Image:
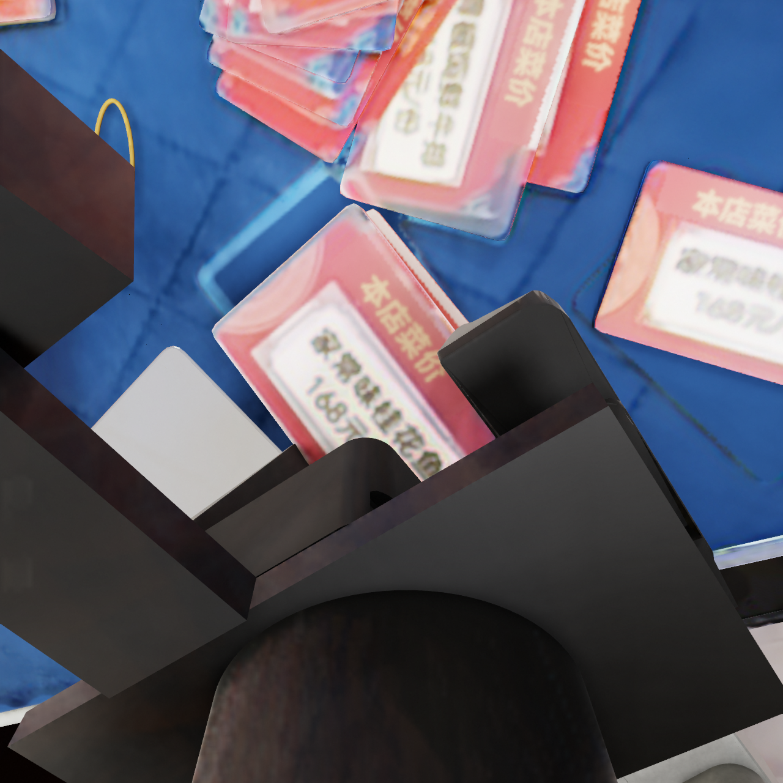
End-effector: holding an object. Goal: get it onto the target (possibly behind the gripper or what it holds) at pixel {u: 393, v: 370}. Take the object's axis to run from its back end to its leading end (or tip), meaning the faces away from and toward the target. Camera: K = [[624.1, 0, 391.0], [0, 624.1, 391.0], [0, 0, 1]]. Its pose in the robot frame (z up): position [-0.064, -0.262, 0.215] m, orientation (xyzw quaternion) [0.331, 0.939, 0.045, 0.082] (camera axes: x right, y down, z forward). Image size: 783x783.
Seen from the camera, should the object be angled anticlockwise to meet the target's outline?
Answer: Yes

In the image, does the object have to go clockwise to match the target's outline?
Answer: No.

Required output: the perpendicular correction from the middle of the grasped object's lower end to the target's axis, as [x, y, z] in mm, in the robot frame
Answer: [-3.2, -2.4, 0.0]

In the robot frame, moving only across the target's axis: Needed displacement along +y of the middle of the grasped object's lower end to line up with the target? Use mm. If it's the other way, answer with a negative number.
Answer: -2.4

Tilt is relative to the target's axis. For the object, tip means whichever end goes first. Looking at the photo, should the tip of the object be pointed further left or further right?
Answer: It should be pointed further left.

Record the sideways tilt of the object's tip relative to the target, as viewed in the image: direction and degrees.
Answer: Right, 7.0°

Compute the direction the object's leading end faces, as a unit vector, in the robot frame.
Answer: [-0.11, 0.07, -0.99]

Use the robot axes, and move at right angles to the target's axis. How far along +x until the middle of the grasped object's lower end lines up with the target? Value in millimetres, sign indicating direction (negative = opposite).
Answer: -3.2

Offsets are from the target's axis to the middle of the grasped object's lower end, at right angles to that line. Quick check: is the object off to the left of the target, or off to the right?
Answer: It's off to the left.

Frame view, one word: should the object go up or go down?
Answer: up

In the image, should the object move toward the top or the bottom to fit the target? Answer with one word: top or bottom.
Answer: top

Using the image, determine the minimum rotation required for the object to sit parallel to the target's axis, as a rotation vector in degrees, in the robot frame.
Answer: [-4, -6, 0]
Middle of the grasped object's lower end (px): [377, 394]
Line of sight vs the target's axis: 9.2 deg
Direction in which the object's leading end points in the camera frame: [0.24, -0.15, 0.96]

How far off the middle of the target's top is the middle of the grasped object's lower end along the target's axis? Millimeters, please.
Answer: Unclear from nearly end-on: probably 27 to 49 mm. A side view would help.
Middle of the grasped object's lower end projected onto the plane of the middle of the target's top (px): [390, 381]
